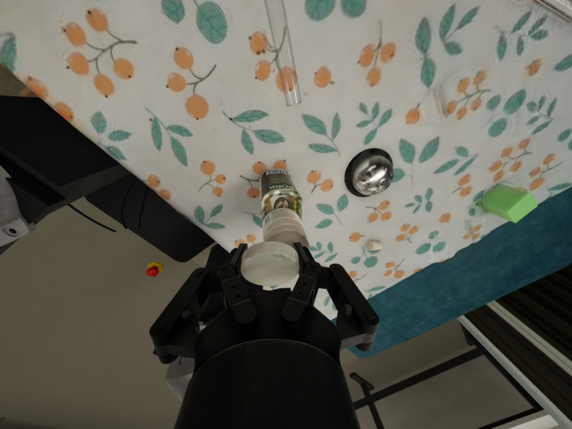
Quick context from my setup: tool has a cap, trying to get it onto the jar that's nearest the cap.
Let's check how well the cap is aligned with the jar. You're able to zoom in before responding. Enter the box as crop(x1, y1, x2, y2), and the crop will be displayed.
crop(200, 180, 340, 320)
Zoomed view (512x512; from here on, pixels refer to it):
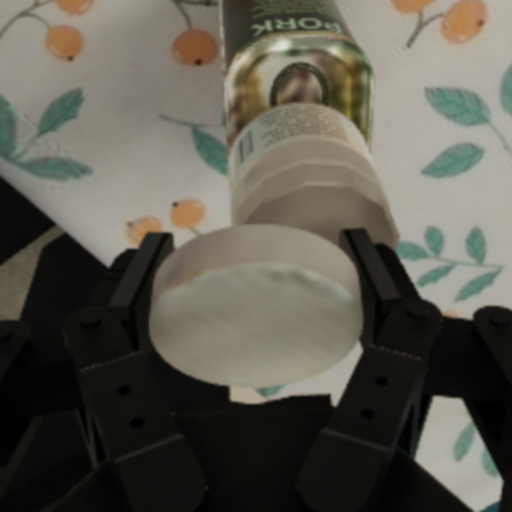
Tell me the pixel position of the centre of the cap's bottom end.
[257, 292]
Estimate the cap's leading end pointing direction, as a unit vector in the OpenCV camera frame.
[-0.06, -0.65, 0.76]
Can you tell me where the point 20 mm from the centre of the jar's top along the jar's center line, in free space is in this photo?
[328, 297]
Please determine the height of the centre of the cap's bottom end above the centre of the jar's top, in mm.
14.9
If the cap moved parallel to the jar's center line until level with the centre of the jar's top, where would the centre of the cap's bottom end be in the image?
[254, 256]
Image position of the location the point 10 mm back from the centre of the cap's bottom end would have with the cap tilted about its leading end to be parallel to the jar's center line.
[259, 318]
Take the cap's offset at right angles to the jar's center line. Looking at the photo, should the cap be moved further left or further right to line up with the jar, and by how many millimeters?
Further right, 18.4 mm
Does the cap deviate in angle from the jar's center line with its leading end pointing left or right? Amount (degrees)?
5° right
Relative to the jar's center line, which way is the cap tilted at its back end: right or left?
Left
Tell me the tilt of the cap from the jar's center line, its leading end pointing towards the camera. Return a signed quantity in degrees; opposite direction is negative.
+11
